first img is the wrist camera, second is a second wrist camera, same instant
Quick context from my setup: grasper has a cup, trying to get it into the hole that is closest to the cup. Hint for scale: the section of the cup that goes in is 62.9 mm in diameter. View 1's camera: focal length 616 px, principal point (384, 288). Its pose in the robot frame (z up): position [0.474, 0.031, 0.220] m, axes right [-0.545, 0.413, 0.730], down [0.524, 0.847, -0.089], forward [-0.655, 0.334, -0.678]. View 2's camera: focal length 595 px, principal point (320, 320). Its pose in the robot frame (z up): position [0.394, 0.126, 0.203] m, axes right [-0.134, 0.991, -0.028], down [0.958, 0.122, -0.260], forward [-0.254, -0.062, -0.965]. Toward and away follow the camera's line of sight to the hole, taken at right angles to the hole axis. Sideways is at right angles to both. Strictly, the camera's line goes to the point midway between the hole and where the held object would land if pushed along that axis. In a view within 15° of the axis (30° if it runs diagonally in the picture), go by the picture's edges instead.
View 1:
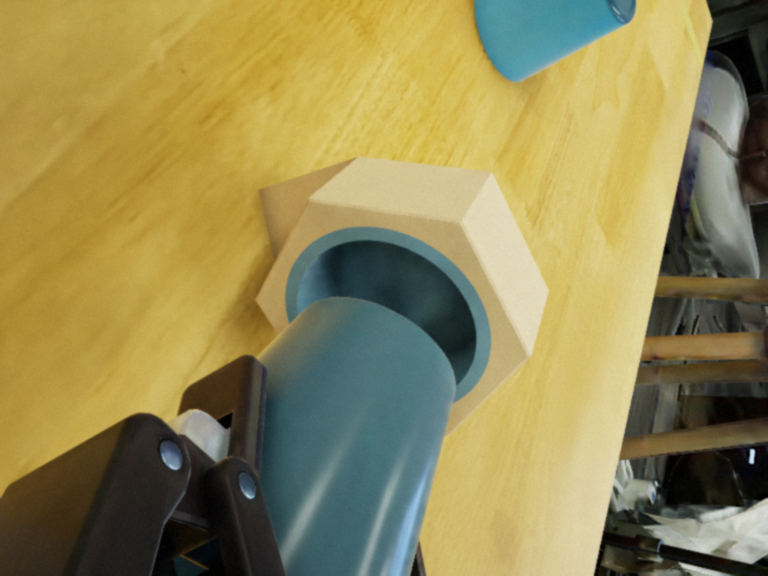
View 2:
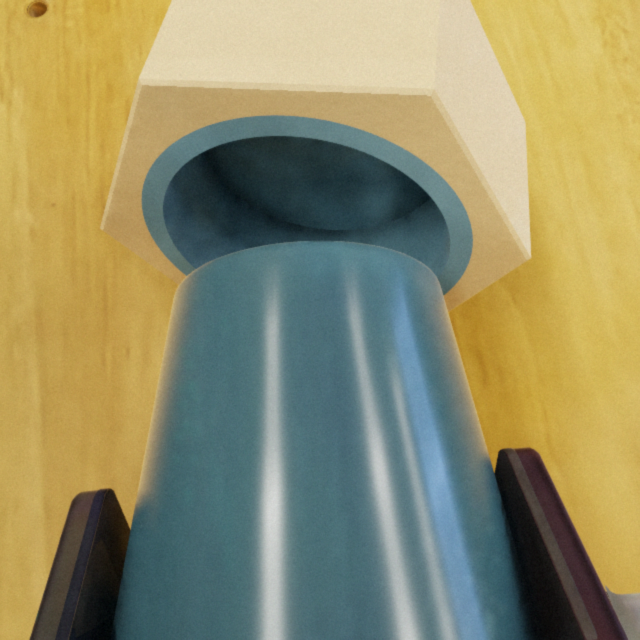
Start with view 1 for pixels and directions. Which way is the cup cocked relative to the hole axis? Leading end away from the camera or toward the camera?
Toward

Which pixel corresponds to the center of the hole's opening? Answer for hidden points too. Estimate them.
(382, 326)

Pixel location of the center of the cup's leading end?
(376, 357)

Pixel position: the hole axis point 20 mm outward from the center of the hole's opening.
(360, 361)

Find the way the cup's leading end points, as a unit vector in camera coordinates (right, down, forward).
[0.41, -0.67, 0.62]

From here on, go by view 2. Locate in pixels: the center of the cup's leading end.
(307, 295)

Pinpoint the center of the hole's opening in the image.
(304, 244)

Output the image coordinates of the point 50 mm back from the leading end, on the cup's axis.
(320, 547)

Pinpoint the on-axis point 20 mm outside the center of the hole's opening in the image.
(290, 320)

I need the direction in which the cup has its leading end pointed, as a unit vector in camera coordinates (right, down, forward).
[-0.05, -0.95, 0.32]

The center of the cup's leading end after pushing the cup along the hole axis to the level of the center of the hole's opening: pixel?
(317, 240)

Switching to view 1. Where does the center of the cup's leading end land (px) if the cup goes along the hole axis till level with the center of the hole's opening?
(391, 332)
